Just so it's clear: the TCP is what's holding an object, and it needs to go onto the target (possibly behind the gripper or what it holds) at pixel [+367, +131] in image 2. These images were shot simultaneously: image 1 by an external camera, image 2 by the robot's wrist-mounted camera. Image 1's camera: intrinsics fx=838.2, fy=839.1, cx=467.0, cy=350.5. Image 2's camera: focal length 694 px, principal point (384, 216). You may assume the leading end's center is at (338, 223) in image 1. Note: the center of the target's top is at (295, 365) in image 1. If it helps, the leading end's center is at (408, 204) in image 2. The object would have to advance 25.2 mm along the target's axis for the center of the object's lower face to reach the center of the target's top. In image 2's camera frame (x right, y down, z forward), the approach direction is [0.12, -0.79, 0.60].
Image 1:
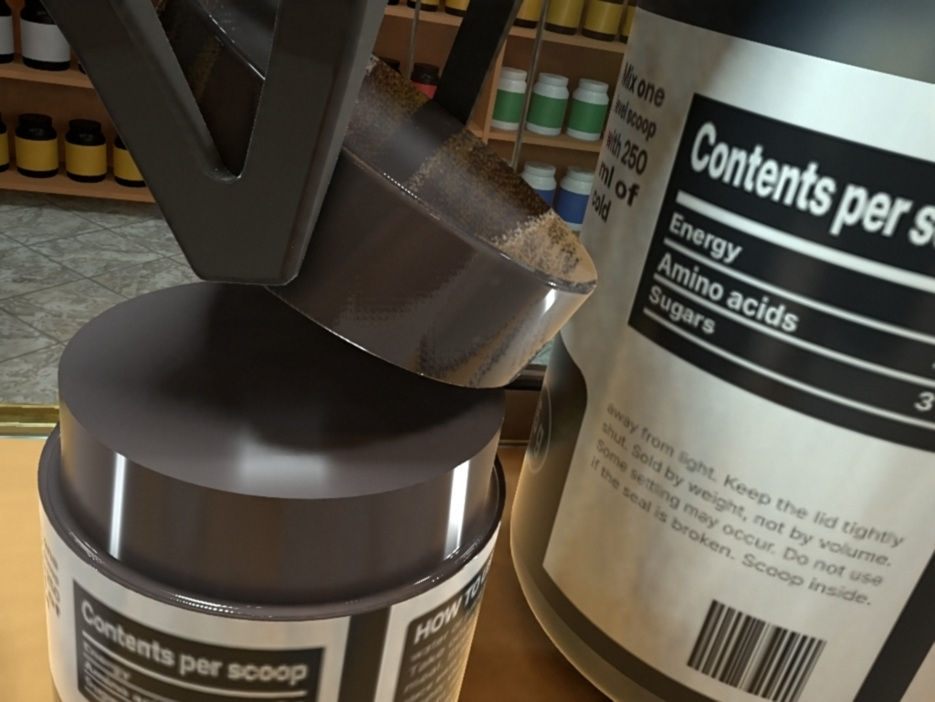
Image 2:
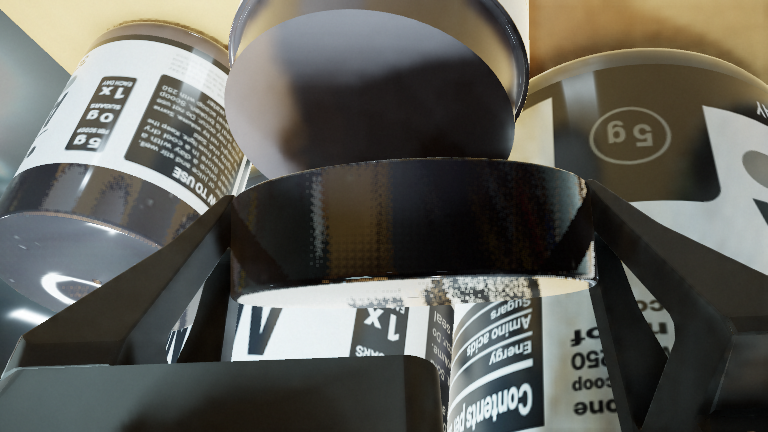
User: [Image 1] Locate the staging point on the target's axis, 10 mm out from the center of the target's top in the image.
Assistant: (300, 319)
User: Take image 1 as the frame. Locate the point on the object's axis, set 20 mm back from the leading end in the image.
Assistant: (397, 141)
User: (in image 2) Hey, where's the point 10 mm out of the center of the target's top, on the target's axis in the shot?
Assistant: (363, 156)
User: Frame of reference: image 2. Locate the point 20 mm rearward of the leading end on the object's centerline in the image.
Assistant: (412, 279)
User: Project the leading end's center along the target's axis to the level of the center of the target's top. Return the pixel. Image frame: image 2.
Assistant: (417, 135)
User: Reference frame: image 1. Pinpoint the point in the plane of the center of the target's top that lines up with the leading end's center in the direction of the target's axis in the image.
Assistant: (326, 337)
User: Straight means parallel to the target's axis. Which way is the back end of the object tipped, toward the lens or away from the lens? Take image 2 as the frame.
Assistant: Away from the lens
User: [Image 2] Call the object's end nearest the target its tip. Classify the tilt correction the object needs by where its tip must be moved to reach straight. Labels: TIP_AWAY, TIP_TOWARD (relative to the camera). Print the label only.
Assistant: TIP_AWAY
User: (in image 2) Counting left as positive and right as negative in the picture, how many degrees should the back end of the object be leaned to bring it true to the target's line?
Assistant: 11°
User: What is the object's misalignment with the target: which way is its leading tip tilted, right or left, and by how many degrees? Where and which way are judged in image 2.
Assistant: Left, 11 degrees
